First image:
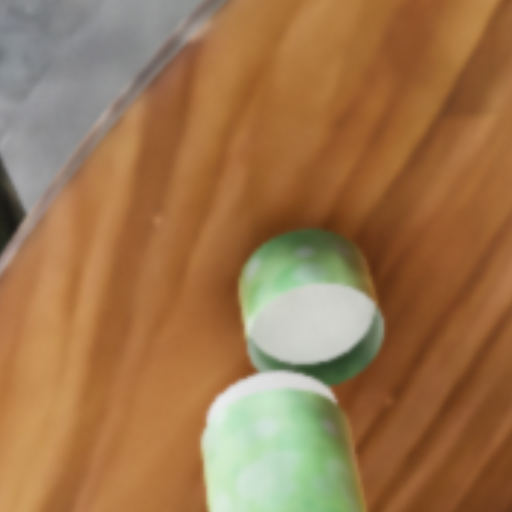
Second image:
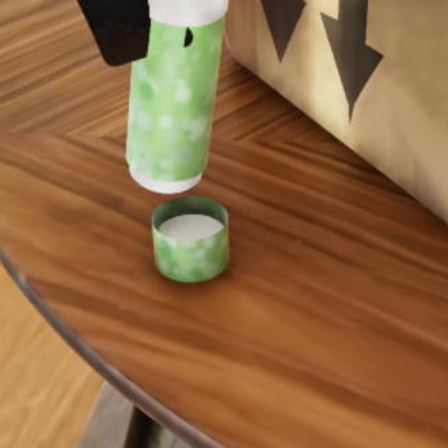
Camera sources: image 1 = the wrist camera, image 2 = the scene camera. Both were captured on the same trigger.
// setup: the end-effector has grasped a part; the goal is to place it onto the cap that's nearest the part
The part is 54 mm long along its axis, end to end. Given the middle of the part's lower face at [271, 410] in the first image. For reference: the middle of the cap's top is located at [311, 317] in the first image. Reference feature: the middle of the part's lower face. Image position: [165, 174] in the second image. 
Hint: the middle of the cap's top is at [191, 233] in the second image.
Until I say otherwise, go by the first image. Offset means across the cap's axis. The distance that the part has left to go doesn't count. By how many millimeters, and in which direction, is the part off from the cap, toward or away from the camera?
4.2 mm toward the camera

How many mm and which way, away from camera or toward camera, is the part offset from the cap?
4.2 mm toward the camera.

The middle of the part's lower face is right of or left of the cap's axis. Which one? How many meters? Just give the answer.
Left, 0.0074 m

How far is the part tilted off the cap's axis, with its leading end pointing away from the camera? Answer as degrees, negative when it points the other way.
-8
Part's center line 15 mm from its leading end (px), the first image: [286, 503]
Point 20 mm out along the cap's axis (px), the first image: [332, 412]
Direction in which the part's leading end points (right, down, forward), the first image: [0.00, -0.74, 0.67]
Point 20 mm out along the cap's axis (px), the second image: [187, 164]
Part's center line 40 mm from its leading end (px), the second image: [178, 14]
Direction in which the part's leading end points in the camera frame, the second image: [-0.08, 0.73, 0.68]
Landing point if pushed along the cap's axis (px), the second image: [170, 252]
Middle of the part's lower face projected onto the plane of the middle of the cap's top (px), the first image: [252, 304]
